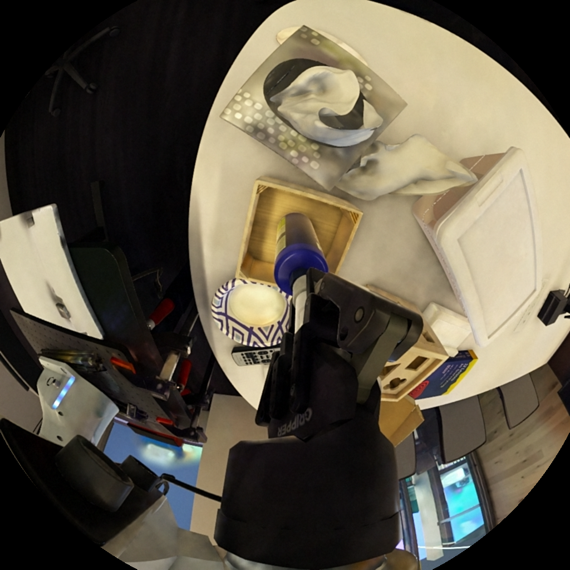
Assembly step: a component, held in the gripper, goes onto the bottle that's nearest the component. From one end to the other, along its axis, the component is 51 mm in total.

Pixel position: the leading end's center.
(309, 288)
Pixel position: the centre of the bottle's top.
(303, 286)
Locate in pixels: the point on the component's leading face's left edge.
(293, 290)
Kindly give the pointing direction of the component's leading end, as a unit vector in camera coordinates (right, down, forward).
[0.06, -0.59, 0.80]
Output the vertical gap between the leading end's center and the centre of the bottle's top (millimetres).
3 mm
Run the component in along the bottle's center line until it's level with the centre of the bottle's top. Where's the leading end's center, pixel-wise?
(309, 285)
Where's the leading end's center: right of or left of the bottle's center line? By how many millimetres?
Right, 5 mm
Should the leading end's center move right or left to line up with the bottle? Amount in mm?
Left, 5 mm
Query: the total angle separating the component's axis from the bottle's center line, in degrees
5 degrees
